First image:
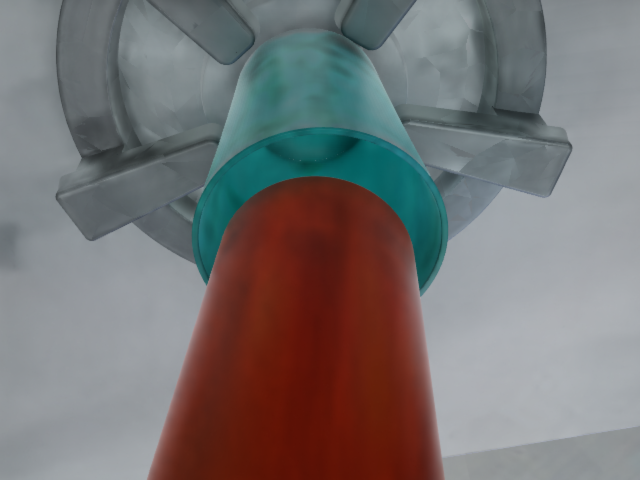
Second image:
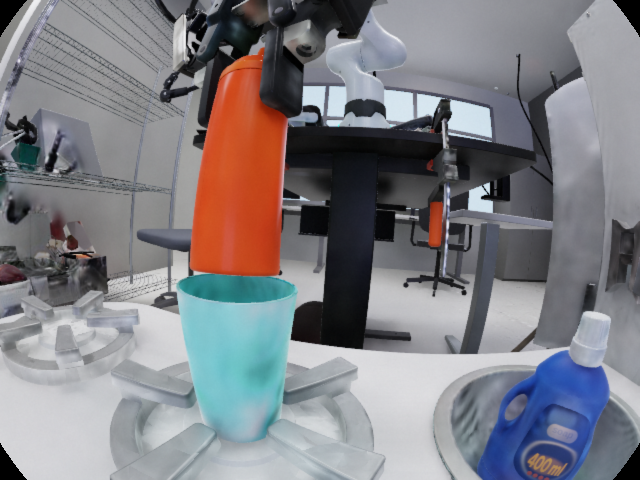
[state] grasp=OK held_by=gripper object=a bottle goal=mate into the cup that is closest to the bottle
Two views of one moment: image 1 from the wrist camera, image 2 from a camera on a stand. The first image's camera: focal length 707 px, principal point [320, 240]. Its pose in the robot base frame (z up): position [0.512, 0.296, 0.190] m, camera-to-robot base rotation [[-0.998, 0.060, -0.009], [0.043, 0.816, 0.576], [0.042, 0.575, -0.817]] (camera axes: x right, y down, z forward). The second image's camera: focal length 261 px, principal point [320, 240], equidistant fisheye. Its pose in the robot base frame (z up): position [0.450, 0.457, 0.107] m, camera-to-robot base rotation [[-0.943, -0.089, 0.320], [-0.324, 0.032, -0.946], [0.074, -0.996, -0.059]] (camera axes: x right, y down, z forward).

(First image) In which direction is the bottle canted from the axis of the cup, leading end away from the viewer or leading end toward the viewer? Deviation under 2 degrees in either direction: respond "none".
away
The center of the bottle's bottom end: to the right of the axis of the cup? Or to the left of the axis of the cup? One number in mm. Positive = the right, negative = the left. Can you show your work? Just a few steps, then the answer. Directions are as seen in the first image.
Leading end at [316, 262], cup at [320, 244]
Gap along the axis ≈ 4.8 mm
Pushed straight in, it lands at [315, 247]
Its miss has a component of 5.1 px to the left
Scale that way ≈ 5.26 px/mm
Offset = 5.1 / 5.26 = 1.0 mm
=> -1.0
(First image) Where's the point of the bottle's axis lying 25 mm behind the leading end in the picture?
[310, 342]
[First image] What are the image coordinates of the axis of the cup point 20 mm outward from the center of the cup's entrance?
[325, 314]
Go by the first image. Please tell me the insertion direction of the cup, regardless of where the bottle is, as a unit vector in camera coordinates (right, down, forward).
[-0.04, -0.57, 0.82]
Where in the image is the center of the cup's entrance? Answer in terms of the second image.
[236, 285]
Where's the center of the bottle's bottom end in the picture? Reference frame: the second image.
[234, 273]
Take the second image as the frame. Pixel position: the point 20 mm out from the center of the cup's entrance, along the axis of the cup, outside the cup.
[238, 234]
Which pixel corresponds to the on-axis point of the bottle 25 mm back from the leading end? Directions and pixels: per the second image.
[239, 210]
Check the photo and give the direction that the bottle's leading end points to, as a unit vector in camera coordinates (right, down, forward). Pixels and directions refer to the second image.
[-0.05, 0.99, -0.10]
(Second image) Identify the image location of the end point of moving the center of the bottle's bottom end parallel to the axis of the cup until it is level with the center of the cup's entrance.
[234, 284]
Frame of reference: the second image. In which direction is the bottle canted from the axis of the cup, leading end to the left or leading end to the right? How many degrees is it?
1 degree left
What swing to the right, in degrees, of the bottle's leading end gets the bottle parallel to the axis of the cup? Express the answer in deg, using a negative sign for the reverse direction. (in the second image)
1
